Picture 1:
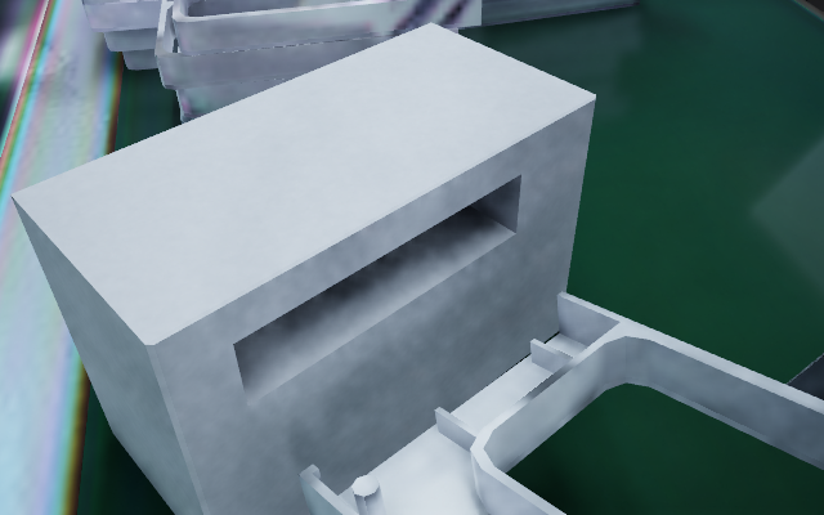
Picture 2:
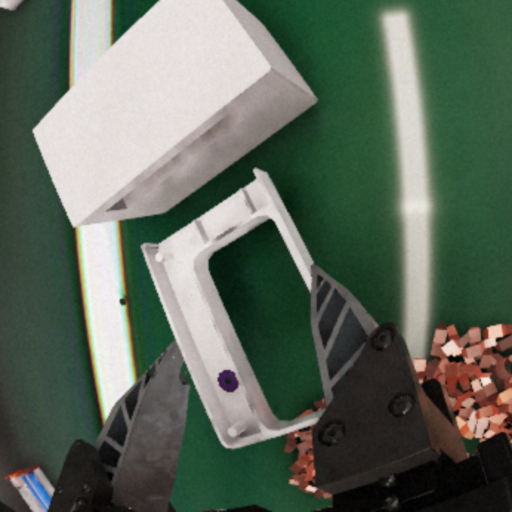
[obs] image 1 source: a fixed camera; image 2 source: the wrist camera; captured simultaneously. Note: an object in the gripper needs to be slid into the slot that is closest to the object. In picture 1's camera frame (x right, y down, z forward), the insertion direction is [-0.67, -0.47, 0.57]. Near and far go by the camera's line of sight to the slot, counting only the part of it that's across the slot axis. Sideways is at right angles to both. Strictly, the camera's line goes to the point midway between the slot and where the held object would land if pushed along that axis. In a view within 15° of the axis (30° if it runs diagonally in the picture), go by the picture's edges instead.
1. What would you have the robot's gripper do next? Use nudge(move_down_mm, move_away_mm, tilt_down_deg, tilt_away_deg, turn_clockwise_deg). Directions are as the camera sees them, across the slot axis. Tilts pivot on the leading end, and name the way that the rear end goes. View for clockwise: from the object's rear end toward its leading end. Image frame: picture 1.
nudge(-10.6, -7.9, 7, 11, -1)
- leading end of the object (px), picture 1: (449, 395)
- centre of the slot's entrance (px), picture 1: (396, 280)
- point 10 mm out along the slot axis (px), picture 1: (433, 307)
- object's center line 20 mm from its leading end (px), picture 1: (533, 447)
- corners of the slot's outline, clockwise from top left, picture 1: (233, 344), (521, 174), (516, 233), (247, 406)
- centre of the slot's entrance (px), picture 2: (171, 167)
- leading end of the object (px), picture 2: (200, 211)
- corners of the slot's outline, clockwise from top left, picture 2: (105, 211), (228, 113), (245, 118), (127, 208)
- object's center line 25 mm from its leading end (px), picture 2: (224, 265)
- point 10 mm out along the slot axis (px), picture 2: (183, 188)
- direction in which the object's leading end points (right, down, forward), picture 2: [-0.39, -0.81, 0.45]
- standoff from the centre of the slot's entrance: 19 mm
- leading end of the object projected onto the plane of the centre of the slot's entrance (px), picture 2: (179, 173)
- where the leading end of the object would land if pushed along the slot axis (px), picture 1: (380, 338)
